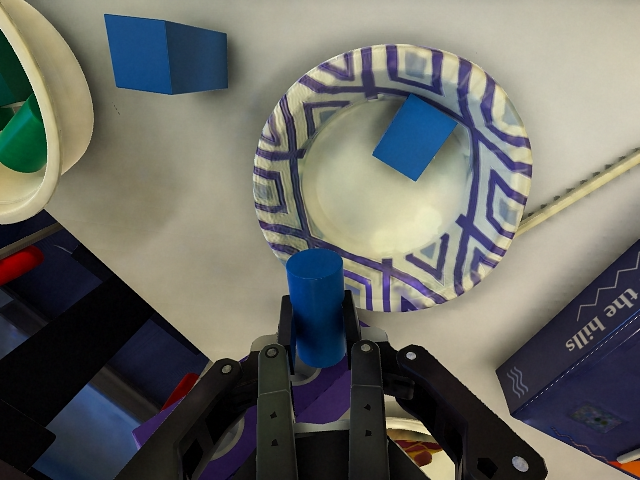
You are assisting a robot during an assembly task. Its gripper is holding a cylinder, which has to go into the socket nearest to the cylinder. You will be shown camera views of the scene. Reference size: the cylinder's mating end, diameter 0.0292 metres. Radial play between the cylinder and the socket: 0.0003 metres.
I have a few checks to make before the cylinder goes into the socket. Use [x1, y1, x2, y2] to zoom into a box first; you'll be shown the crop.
[190, 190, 430, 430]
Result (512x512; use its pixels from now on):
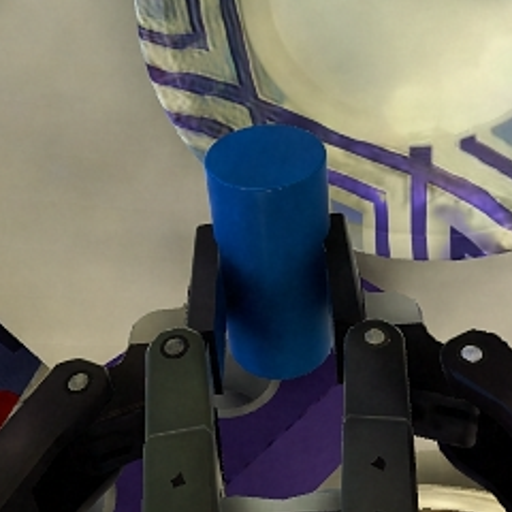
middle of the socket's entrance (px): (223, 367)
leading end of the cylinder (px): (281, 338)
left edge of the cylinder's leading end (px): (229, 341)
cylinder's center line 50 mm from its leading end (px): (267, 189)
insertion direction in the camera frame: [-0.04, 0.88, 0.47]
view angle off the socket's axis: 42 degrees
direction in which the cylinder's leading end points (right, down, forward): [0.07, 0.88, 0.47]

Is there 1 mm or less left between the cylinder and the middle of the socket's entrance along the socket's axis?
no
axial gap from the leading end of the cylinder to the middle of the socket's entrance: 18.9 mm
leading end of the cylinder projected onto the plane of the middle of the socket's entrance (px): (278, 386)

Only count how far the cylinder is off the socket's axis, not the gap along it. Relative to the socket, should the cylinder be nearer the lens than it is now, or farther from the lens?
Farther

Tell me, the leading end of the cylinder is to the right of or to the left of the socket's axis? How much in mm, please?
right, 16.3 mm

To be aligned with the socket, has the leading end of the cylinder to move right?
no

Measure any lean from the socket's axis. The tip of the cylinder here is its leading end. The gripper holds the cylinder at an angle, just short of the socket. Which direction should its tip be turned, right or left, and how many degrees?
Left, 7 degrees

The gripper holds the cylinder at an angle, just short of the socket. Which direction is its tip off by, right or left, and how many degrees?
Right, 7 degrees

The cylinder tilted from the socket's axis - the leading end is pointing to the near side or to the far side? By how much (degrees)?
0 degrees
